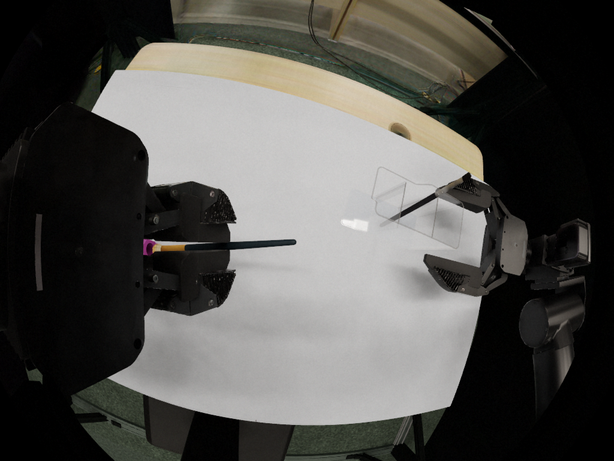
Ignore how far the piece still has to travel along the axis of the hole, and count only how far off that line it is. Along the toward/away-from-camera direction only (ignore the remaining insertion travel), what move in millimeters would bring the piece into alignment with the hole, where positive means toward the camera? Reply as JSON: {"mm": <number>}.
{"mm": 4}
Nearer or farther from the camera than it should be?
farther
